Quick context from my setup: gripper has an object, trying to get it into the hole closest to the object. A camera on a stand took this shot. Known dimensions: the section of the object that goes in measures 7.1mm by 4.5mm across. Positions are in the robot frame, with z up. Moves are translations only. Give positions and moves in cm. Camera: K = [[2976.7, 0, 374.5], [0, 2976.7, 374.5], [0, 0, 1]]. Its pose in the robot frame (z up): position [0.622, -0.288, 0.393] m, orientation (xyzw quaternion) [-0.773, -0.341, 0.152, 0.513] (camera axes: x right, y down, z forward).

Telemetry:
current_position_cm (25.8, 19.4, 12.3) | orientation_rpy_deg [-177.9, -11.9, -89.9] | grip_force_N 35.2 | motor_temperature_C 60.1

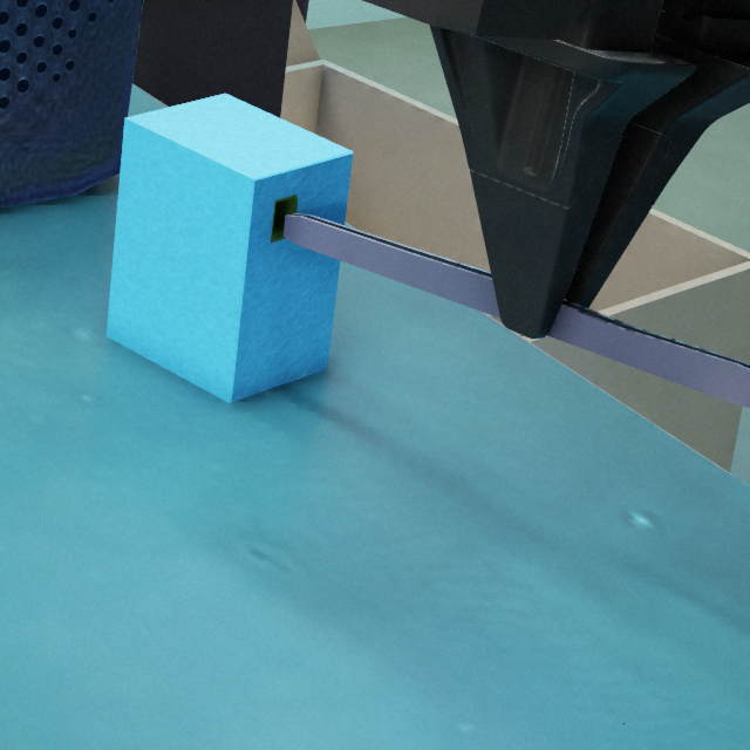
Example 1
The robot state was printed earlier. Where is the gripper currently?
(25.8, 19.4, 12.3)
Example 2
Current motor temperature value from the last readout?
60.1 C
